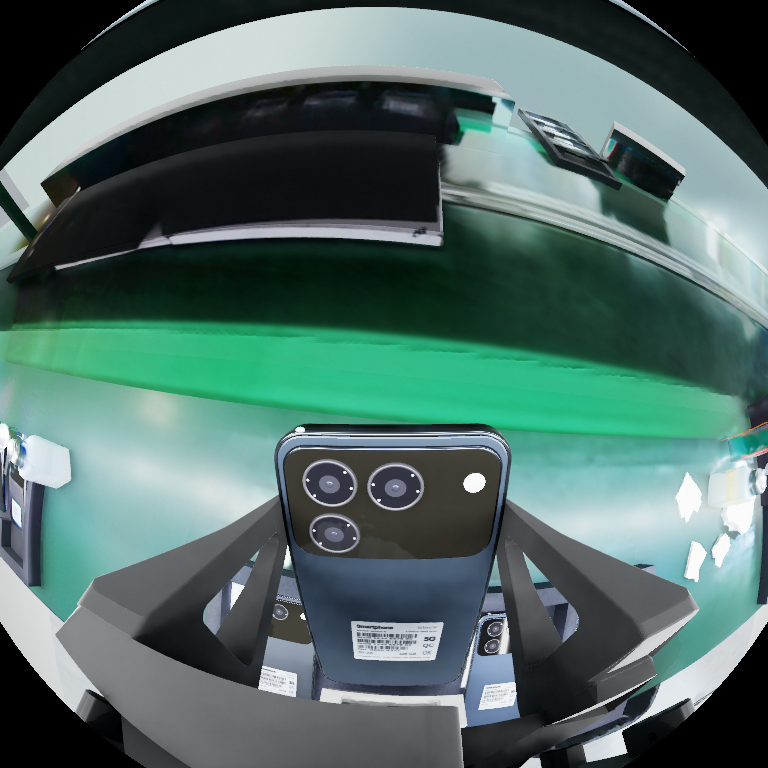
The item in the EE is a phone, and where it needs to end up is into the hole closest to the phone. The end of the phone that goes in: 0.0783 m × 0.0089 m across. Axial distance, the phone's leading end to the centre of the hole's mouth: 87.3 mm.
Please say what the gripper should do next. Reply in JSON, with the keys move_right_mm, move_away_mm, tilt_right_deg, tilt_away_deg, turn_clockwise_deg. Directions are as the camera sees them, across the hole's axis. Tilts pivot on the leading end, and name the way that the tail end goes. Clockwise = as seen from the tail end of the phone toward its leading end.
{"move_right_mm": 4.9, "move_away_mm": 16.4, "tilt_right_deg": 7, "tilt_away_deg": 1, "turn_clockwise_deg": 0}
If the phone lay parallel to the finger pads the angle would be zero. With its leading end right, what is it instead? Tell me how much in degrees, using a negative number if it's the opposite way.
+2
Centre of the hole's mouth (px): (391, 704)
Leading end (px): (392, 681)
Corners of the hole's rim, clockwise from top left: (341, 694), (440, 699), (441, 710), (339, 706)
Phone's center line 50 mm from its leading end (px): (392, 640)
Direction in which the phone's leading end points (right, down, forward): [0.02, 0.99, 0.17]
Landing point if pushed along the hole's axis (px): (379, 718)
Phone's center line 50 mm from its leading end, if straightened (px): (404, 642)
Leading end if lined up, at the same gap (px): (407, 662)
